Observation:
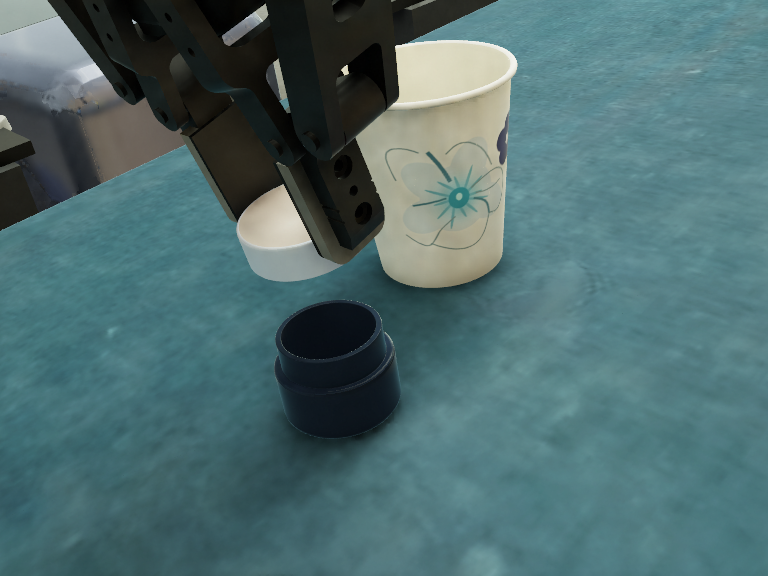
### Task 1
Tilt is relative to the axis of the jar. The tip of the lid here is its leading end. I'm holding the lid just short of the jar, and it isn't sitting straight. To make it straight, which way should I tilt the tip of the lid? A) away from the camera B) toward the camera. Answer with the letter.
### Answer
B
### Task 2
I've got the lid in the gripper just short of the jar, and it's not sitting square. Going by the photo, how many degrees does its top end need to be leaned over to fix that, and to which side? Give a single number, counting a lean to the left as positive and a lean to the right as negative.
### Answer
-6.8°
